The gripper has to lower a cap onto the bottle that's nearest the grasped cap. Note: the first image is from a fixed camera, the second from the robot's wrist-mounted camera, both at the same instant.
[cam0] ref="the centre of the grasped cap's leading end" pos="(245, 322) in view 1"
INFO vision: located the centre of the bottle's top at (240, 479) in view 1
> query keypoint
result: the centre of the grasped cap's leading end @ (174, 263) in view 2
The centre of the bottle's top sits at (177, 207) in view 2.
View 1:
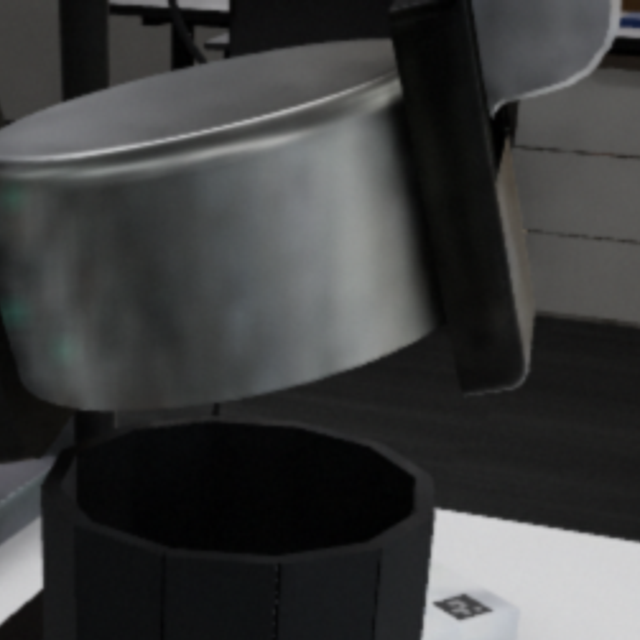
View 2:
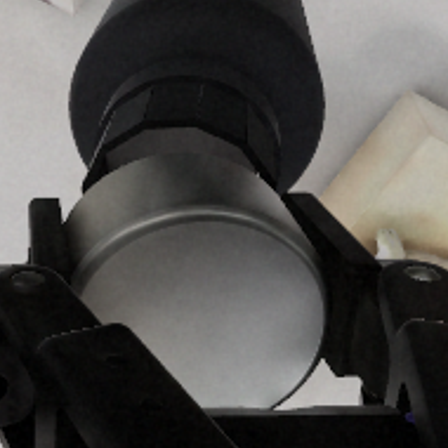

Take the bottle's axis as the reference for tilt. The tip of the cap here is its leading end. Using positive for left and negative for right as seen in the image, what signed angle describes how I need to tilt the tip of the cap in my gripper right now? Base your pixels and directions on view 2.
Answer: -13°
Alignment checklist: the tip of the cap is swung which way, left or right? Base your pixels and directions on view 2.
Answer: left
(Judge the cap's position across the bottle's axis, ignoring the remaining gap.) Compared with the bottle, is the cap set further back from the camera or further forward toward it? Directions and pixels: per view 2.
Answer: Further back
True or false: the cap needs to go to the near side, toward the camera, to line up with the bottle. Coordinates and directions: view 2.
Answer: True
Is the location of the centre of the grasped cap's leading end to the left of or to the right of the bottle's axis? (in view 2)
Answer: Right
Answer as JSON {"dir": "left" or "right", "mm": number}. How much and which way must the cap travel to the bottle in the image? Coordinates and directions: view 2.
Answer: {"dir": "left", "mm": 1.1}
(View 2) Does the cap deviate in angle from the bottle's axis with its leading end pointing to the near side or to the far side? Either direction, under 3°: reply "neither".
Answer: Far side
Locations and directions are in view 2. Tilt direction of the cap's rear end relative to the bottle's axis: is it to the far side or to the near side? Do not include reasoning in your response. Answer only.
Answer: Near side
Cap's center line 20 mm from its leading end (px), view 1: (205, 135)
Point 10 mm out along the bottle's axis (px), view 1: (243, 393)
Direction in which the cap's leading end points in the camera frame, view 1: [0.21, 0.87, 0.45]
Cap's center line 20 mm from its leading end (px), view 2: (192, 319)
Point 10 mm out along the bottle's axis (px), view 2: (173, 230)
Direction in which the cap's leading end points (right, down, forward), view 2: [-0.01, -0.39, 0.92]
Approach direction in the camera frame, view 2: [0.22, -0.44, 0.87]
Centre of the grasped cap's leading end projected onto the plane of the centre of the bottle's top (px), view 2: (180, 222)
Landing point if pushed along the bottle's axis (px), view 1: (240, 467)
